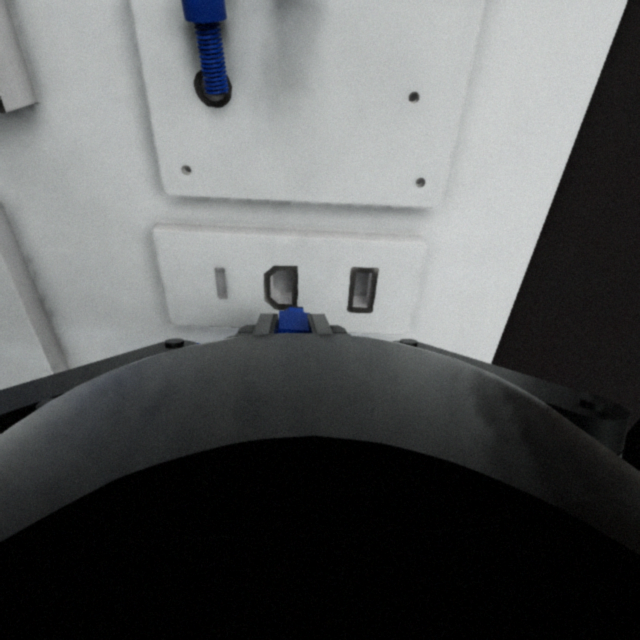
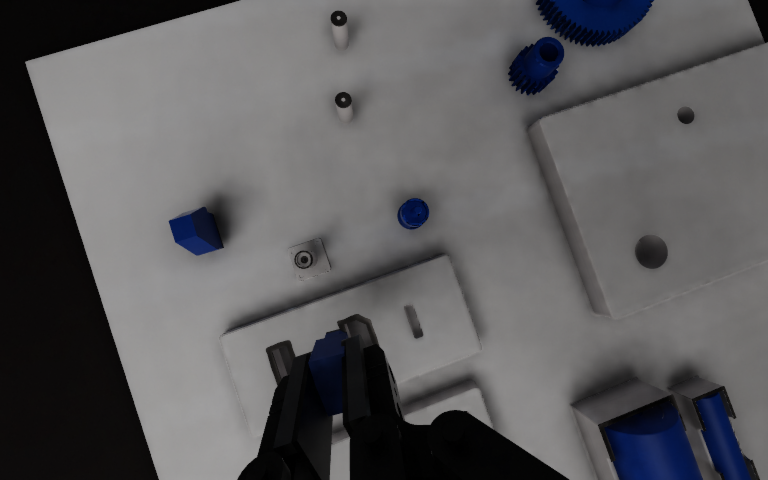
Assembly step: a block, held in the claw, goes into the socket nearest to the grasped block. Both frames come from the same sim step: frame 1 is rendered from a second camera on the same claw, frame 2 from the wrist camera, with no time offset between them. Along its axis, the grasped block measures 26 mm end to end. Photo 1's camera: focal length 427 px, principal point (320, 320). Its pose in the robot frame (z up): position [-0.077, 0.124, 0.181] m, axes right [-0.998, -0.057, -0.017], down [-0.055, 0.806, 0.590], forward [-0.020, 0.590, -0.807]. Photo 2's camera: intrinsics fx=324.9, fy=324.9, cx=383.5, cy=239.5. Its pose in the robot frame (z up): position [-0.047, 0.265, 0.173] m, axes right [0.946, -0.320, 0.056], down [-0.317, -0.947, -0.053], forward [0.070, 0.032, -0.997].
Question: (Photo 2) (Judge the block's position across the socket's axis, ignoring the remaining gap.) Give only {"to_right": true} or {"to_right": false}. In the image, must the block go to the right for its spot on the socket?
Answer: {"to_right": true}
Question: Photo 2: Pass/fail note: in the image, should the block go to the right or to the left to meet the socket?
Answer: To the right
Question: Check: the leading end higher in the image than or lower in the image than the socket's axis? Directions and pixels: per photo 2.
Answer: Higher
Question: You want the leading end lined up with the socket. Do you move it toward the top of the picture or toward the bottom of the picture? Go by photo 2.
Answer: Down
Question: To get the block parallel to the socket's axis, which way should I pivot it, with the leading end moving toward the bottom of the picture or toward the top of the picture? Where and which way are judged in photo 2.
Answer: Down
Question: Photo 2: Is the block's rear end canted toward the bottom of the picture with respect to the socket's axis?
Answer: Yes
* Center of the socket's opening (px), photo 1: (281, 288)
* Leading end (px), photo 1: (292, 323)
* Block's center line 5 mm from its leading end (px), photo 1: (292, 329)
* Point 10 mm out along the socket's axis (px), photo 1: (279, 300)
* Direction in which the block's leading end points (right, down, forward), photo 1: [-0.06, -0.43, 0.90]
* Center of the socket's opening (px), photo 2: (360, 339)
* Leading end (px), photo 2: (340, 348)
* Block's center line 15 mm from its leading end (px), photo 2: (337, 367)
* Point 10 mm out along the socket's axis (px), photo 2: (359, 345)
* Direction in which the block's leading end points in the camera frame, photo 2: [-0.05, -0.15, 0.99]
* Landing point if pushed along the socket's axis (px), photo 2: (344, 335)
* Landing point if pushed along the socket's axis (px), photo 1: (295, 296)
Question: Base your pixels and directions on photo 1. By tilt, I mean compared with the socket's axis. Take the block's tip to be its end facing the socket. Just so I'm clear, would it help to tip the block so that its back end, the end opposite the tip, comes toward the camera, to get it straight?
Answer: No
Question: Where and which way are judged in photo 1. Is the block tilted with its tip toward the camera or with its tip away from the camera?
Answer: It's tilted 11° with its tip away from the camera.
